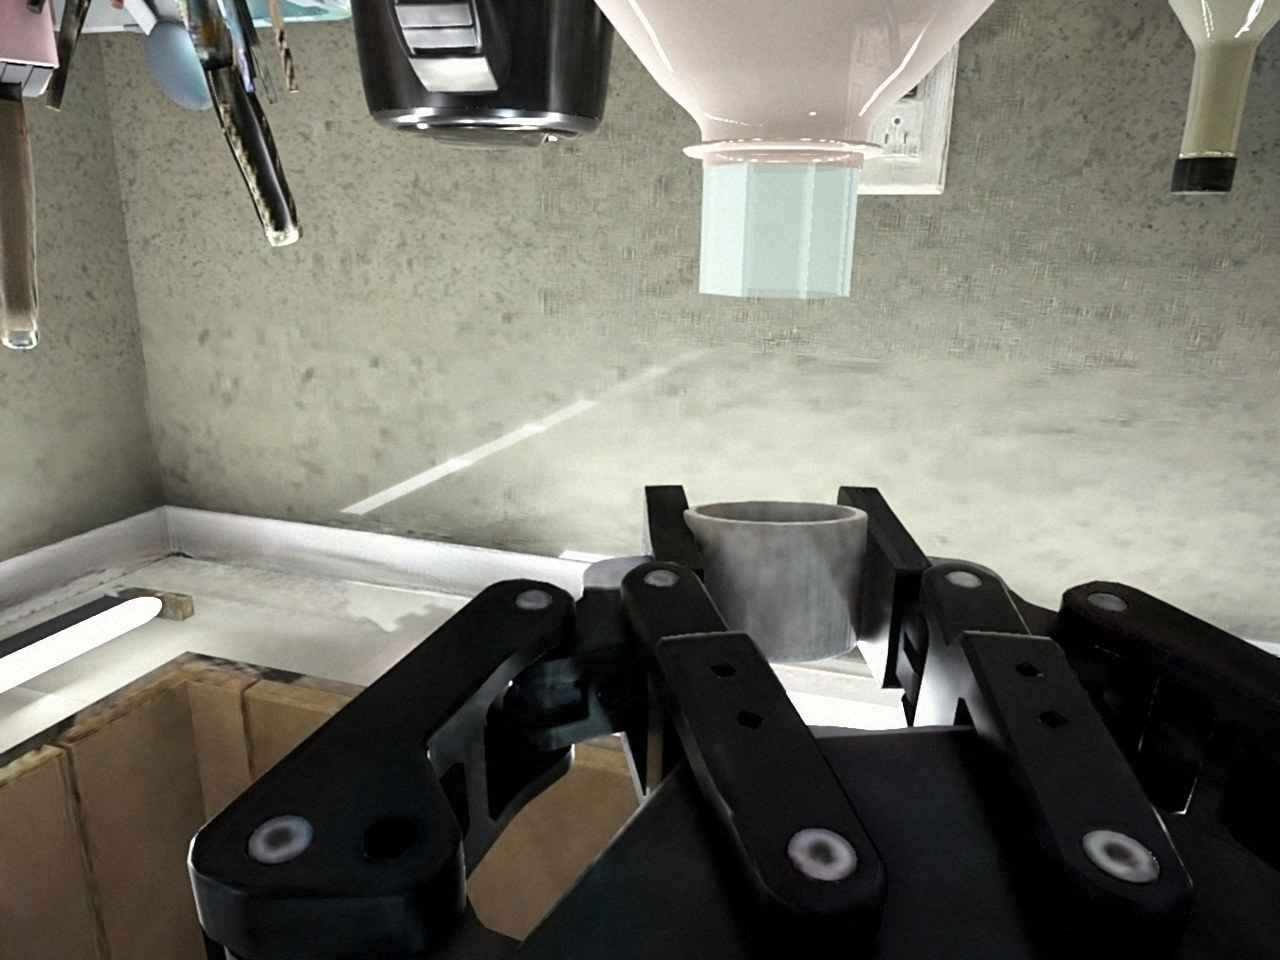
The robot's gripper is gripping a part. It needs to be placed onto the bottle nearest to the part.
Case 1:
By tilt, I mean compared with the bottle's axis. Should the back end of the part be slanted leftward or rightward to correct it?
It should be slanted leftward.
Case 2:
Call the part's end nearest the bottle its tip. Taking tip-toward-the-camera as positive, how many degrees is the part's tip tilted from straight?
-10 degrees
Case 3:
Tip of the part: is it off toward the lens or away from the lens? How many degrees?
Away from the lens, 10°
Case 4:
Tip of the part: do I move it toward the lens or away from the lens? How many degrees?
Toward the lens, 10°
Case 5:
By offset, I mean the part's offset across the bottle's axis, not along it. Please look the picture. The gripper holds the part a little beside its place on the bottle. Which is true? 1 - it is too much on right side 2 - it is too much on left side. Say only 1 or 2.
1
